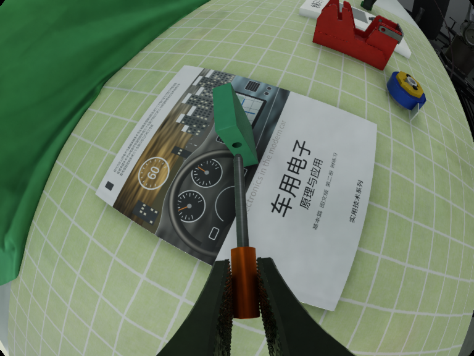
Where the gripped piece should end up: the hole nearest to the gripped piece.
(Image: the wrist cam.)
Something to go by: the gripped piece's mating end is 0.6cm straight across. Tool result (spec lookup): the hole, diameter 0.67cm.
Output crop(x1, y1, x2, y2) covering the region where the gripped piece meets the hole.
crop(190, 100, 290, 200)
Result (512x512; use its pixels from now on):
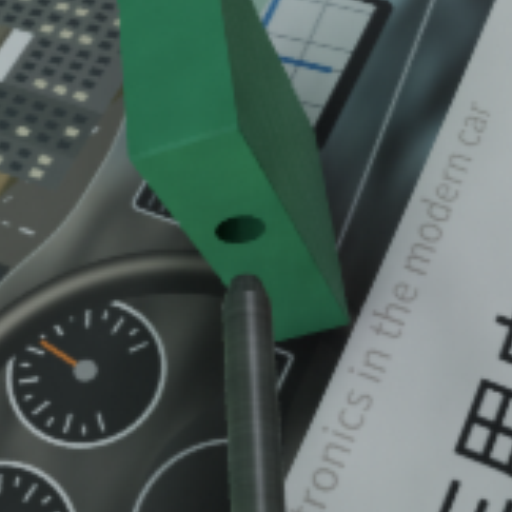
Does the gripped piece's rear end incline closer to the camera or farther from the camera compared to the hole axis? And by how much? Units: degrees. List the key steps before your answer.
If it were straight, the gripped piece would be seen about 61° from end-on
It's seen about 50° from end-on
Its rear end leans 61 - 50 = 11° closer to the camera, so its leading end points farther from the camera
=> closer, 11°
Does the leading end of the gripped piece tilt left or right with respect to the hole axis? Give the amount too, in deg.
right, 3°
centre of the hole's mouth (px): (240, 229)
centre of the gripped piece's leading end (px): (245, 283)
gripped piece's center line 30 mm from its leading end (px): (257, 495)
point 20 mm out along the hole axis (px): (258, 367)
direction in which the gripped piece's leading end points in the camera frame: [-0.04, -0.83, 0.56]
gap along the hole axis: 9.1 mm
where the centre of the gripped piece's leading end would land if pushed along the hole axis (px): (237, 223)
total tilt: 12°
